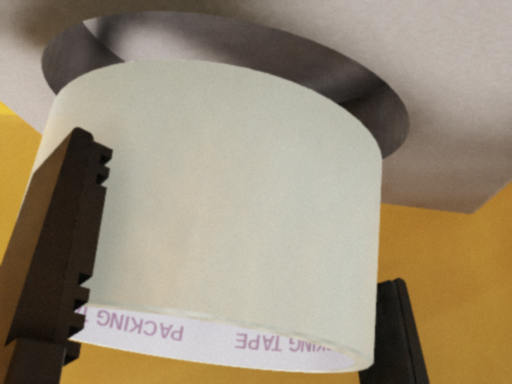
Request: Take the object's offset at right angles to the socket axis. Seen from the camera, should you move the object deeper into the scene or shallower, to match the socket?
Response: Shallower
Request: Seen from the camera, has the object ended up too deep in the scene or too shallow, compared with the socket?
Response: Too deep
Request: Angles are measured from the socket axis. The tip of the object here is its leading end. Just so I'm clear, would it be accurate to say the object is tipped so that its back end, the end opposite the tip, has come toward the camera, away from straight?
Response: Yes
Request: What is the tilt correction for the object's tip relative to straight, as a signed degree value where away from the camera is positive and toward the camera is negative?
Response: -7°
